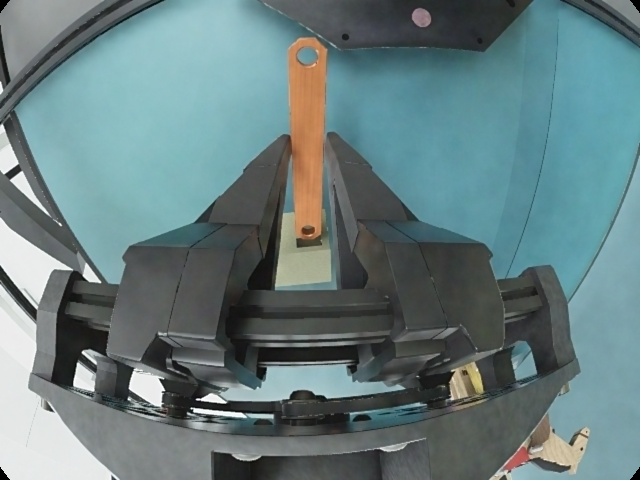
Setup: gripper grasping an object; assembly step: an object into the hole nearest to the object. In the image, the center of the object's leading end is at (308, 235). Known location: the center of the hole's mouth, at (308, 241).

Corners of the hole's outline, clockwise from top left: (296, 238), (321, 235), (322, 245), (296, 248)
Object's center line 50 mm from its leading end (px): (307, 159)
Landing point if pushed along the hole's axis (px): (308, 238)
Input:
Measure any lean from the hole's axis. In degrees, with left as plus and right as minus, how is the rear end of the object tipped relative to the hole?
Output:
-5°
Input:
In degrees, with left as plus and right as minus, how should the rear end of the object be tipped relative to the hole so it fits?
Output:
+5°
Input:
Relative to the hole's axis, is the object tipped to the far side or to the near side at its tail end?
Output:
Far side
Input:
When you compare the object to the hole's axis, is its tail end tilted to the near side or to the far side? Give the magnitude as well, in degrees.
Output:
Far side, 9°
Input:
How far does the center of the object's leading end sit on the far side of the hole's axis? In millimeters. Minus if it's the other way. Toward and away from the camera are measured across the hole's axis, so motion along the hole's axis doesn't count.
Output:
2.6
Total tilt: 10°
